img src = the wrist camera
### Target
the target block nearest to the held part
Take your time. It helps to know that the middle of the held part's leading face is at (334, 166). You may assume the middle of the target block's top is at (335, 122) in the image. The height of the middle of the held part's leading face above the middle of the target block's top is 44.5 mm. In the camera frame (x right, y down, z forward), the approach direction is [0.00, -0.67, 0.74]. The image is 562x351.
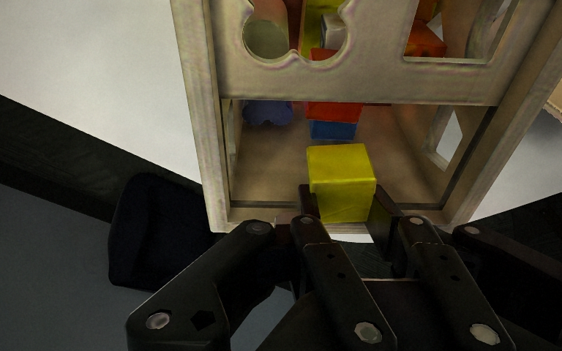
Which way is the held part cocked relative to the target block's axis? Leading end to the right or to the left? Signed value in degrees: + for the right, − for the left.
0
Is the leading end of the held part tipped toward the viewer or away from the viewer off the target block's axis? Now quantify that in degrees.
0 degrees
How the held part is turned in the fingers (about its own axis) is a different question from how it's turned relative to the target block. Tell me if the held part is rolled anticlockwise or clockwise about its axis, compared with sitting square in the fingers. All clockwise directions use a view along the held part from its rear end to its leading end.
anticlockwise
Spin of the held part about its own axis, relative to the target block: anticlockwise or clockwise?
anticlockwise
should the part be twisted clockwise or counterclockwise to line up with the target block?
clockwise
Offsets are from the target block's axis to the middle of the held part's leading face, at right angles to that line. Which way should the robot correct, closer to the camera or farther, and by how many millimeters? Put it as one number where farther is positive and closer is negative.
+2.7 mm
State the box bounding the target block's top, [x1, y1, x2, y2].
[310, 101, 363, 141]
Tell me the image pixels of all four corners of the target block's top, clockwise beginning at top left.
(315, 101), (363, 103), (353, 141), (310, 140)
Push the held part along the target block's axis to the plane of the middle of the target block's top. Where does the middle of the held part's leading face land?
(326, 121)
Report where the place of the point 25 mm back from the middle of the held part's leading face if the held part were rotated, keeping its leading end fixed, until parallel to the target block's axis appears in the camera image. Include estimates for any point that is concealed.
(341, 199)
